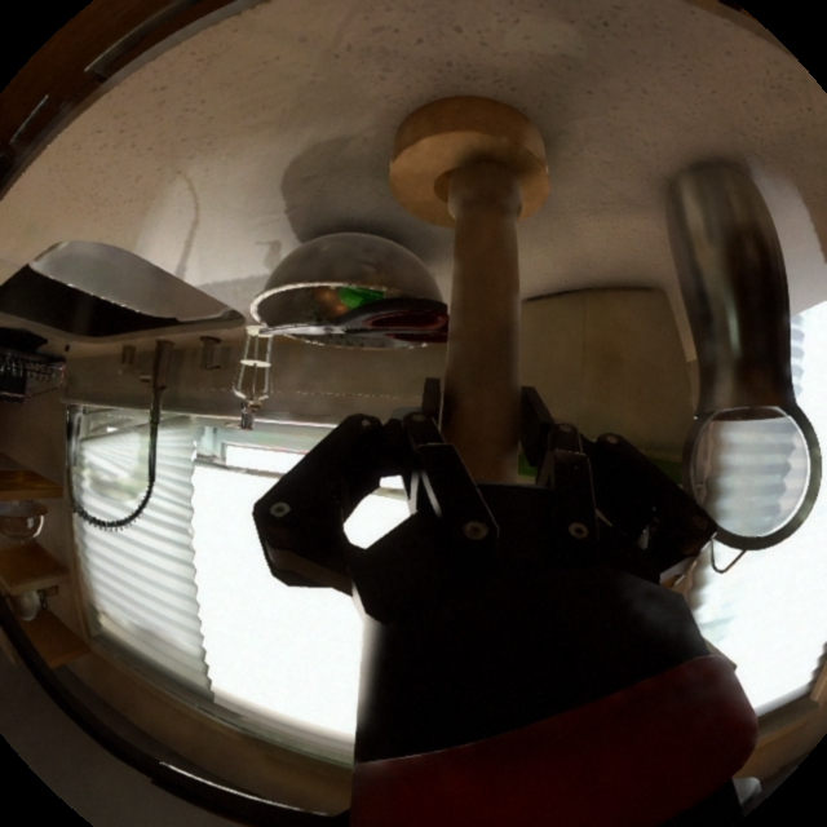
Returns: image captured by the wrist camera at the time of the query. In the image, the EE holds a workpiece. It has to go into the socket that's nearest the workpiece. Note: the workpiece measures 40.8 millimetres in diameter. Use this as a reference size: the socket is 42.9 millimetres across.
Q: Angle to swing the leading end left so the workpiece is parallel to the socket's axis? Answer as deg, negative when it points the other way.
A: 0
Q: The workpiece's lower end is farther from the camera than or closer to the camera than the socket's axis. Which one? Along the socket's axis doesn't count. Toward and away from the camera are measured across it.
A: Closer
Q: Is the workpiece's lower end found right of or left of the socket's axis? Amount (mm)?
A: Right, 9.1 mm
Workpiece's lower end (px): (484, 184)
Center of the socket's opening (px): (469, 189)
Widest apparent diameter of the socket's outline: 71 px
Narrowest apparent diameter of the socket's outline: 42 px
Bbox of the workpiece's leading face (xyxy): [449, 161, 519, 203]
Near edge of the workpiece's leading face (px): (484, 161)
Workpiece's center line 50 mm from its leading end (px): (485, 256)
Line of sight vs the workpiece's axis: 49°
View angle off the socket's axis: 50°
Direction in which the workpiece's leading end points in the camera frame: [0.07, -1.00, 0.07]
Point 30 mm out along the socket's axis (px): (468, 227)
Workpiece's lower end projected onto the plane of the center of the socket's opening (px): (484, 177)
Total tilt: 0°
